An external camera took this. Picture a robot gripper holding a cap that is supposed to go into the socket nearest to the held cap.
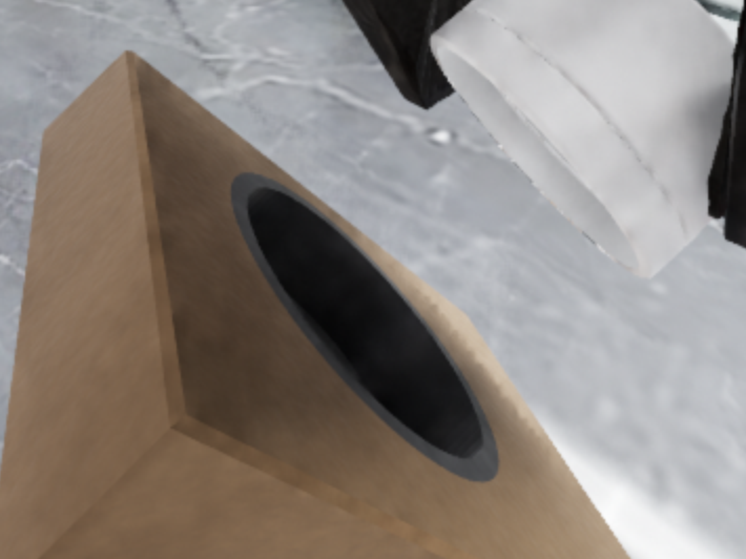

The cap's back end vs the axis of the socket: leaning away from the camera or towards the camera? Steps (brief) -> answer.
If it were straight, the cap would be seen about 93° from end-on
It's seen about 98° from end-on
Its back end leans 98 - 93 = 5° away from the camera, so its leading end points towards the camera
=> Away
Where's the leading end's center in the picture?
[529, 154]
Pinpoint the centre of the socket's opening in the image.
[365, 308]
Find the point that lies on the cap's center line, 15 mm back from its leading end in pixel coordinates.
[638, 58]
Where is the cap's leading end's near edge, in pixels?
[550, 136]
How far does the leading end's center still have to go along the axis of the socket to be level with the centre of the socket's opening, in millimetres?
23.1 mm
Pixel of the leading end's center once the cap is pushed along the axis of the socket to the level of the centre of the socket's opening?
[365, 317]
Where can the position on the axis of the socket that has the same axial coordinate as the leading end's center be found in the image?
[524, 150]
